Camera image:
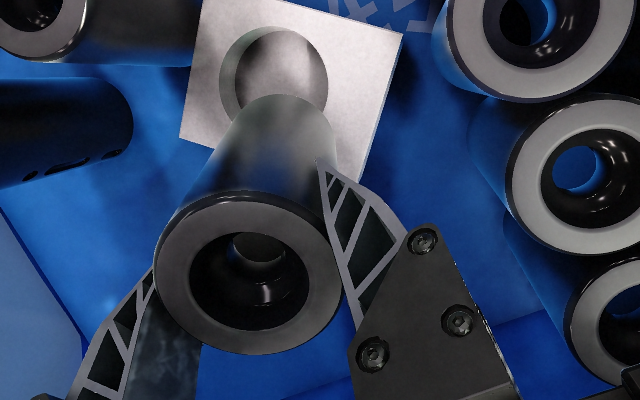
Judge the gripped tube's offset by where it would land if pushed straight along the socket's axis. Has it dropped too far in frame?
Yes

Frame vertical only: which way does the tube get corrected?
Toward the top

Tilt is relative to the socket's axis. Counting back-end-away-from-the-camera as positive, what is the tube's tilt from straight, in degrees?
-7.1 degrees

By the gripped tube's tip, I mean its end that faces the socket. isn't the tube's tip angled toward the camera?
no

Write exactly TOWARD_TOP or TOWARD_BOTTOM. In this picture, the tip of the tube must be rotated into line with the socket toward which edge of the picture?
TOWARD_BOTTOM
